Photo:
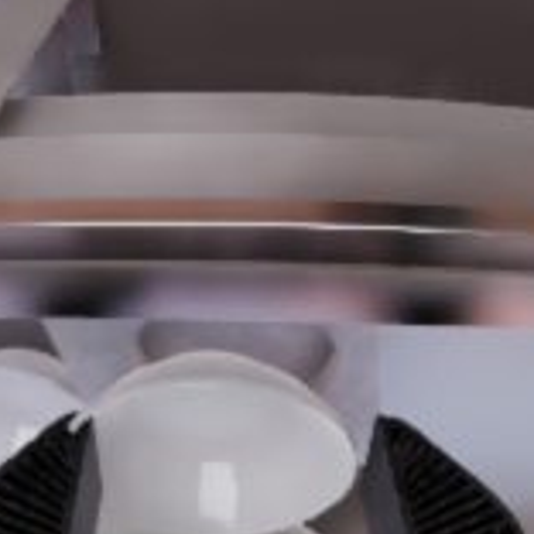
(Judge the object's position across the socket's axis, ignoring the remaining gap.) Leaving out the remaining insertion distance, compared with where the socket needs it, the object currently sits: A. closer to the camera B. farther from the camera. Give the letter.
A
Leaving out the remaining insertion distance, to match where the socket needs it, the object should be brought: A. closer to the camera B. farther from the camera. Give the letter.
B
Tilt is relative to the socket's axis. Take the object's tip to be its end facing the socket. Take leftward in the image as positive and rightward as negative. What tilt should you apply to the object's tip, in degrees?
-3°
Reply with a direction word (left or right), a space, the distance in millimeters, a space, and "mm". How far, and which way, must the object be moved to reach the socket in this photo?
right 6 mm
